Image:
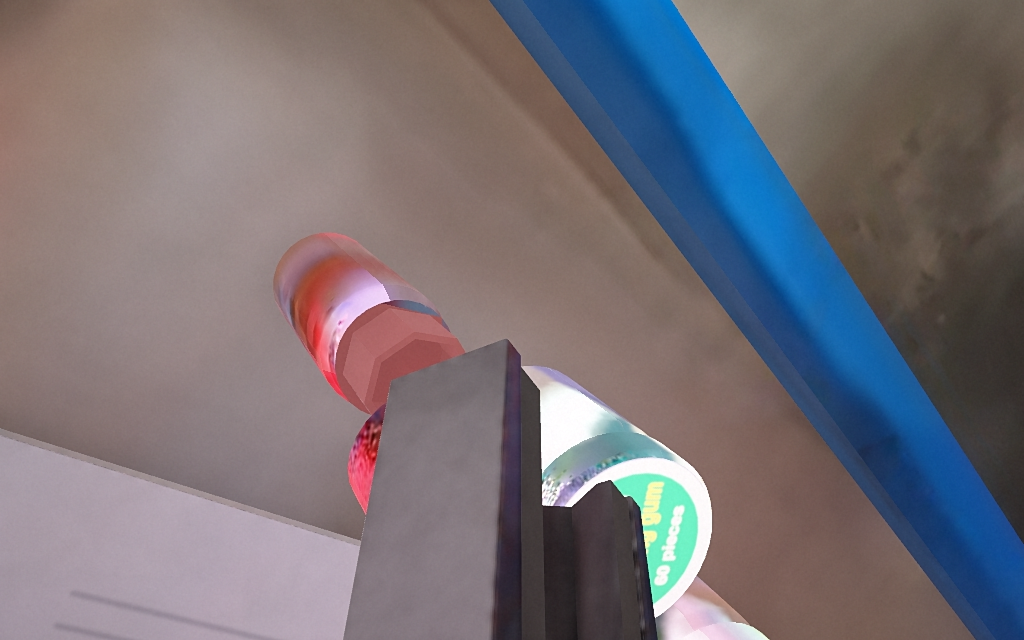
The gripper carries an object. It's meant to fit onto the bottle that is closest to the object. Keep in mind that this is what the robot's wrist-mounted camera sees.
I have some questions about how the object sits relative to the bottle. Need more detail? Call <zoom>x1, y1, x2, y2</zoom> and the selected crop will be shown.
<zoom>290, 210, 580, 500</zoom>
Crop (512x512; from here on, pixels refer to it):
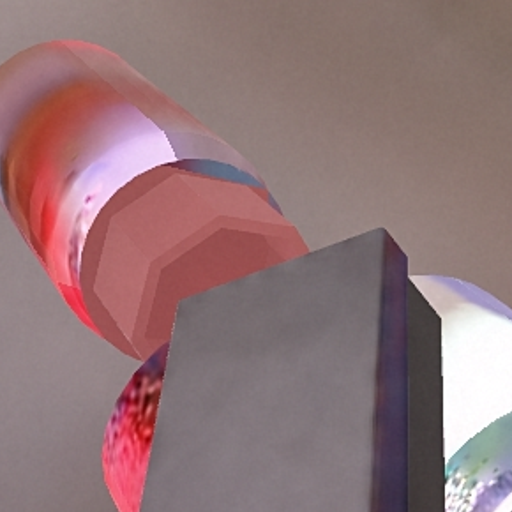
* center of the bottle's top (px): (233, 314)
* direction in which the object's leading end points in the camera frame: [-0.45, -0.45, 0.77]
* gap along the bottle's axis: 18 mm
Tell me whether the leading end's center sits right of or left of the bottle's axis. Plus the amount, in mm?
left, 6 mm
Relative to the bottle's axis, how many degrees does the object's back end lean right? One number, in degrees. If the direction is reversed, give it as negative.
4
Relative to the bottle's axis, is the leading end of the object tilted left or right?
left
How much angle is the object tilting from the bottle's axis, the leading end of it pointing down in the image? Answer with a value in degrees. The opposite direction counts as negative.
-12
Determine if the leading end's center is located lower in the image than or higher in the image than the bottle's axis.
lower
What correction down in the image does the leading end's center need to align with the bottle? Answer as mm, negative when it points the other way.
-4
